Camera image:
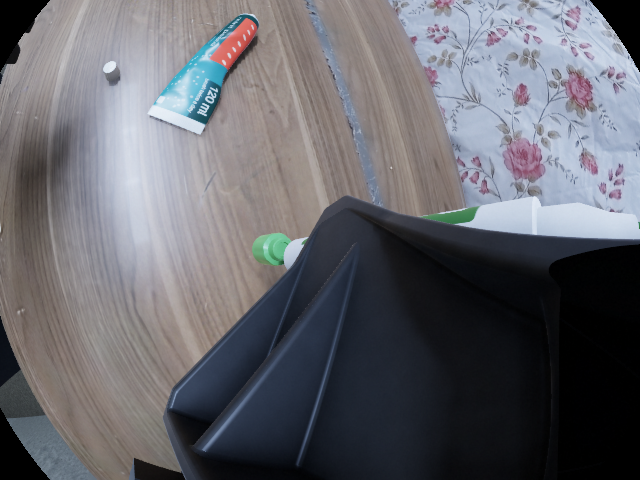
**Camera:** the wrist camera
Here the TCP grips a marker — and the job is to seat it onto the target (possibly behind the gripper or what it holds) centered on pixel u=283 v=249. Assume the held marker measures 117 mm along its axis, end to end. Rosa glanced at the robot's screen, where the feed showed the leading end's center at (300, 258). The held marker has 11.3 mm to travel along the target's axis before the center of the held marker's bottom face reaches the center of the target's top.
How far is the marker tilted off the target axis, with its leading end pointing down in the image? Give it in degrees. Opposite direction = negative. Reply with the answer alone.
2

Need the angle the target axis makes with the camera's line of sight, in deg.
22

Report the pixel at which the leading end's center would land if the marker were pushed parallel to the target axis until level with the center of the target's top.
(290, 257)

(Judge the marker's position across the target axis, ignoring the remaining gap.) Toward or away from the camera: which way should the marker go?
Toward the camera

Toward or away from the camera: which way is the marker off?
Away from the camera

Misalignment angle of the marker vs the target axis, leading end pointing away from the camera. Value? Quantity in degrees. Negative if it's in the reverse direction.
-1

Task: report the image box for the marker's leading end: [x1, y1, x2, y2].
[283, 238, 317, 277]

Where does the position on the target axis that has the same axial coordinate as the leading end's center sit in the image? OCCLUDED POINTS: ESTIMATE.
(292, 248)
